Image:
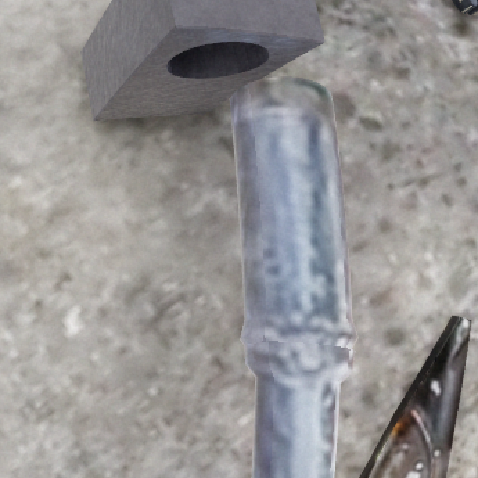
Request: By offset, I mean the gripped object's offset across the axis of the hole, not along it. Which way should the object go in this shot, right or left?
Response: It should go left.

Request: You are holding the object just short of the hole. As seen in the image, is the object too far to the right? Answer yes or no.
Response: Yes

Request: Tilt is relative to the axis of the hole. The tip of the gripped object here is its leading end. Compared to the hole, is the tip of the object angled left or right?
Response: Right.

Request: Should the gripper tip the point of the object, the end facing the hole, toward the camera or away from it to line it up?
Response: Toward the camera
